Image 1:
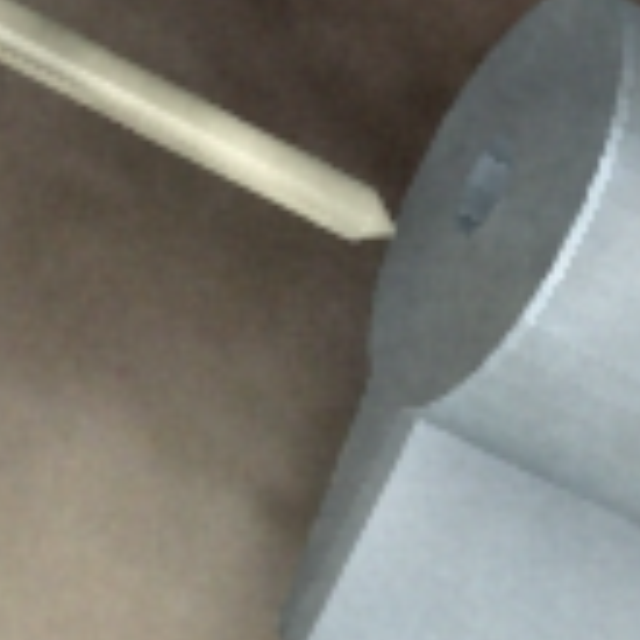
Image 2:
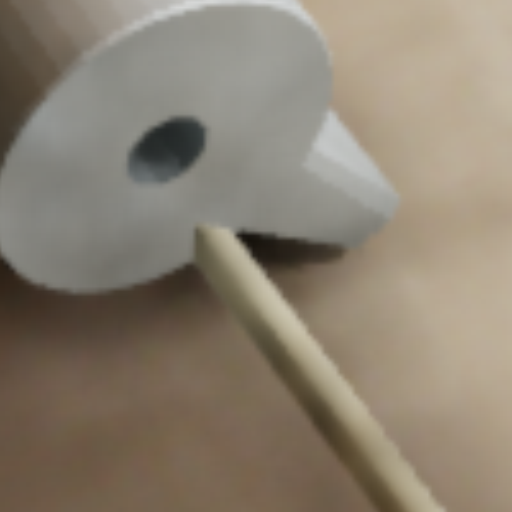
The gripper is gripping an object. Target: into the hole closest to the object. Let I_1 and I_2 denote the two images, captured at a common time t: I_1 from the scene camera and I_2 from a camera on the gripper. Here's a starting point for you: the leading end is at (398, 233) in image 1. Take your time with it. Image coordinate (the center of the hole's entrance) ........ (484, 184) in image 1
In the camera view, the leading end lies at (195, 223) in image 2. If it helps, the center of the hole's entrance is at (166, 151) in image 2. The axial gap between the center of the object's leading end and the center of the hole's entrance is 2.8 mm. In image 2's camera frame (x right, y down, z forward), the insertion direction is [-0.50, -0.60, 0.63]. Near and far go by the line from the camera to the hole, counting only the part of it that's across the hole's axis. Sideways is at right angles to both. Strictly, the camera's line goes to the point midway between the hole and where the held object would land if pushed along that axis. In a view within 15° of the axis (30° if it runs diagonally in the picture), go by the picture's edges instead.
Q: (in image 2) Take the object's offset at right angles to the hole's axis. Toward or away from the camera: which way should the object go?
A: Toward the camera

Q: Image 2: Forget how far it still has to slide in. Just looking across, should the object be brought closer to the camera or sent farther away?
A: closer
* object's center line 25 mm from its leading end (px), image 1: (73, 65)
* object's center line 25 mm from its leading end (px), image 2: (358, 442)
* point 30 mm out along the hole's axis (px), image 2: (361, 420)
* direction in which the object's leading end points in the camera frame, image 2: [-0.51, -0.59, 0.63]
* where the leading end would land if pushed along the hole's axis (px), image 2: (179, 200)
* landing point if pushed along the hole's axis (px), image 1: (432, 251)
